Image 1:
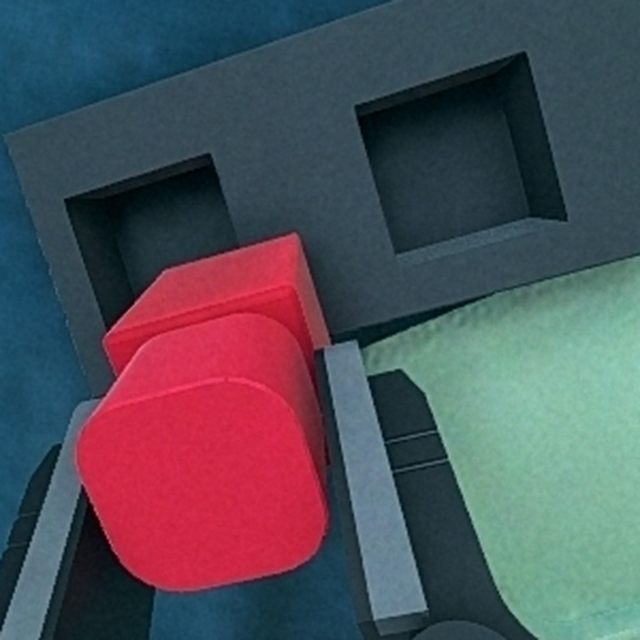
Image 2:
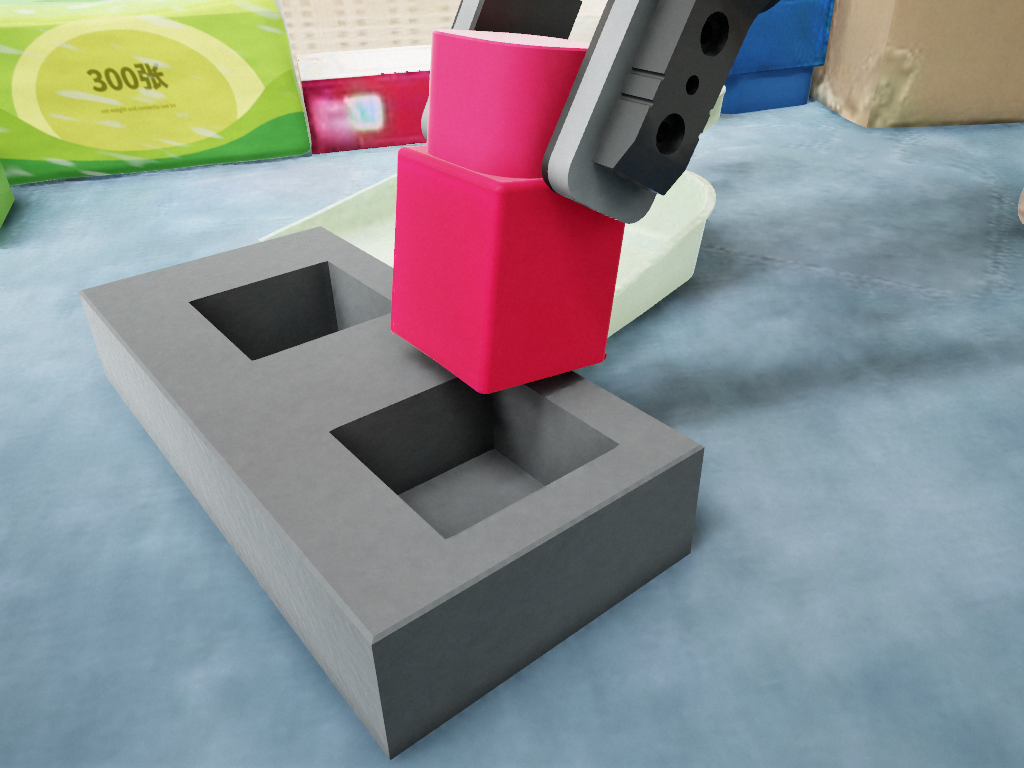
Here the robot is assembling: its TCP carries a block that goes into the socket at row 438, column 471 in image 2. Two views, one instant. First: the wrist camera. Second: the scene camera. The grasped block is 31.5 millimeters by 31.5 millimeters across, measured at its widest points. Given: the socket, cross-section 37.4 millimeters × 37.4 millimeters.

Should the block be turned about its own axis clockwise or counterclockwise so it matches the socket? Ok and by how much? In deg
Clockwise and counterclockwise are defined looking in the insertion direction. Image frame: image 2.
0°

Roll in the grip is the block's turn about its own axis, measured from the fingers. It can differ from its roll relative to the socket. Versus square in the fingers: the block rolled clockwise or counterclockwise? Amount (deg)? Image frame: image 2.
1° counterclockwise

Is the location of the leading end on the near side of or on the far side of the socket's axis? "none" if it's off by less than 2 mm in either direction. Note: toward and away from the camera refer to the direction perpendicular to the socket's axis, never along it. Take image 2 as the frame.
Far side

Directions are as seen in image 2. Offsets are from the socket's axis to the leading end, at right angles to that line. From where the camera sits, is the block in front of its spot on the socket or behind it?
behind

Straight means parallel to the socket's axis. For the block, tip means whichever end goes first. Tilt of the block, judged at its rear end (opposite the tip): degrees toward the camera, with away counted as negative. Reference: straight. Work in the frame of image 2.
-5°

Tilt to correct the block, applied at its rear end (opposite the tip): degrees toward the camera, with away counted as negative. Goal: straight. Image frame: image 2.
5°

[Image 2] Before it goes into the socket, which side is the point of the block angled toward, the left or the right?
It's angled toward the left.

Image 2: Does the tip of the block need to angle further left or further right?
Further right
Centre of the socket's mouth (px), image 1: (159, 253)
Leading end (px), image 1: (250, 316)
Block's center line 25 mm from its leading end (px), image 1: (236, 367)
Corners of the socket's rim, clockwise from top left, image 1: (62, 199), (210, 151), (258, 307), (112, 347)
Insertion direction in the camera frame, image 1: [0.10, -0.12, 0.99]
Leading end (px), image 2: (497, 347)
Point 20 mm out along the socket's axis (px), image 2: (466, 339)
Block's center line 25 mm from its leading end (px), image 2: (508, 226)
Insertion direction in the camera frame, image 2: [0.02, 0.85, 0.53]
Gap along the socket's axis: 4.1 mm
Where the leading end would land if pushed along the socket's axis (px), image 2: (497, 364)
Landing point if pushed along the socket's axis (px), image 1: (253, 312)

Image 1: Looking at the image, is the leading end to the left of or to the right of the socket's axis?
Right

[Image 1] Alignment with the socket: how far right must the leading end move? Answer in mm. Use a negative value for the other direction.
-22.0
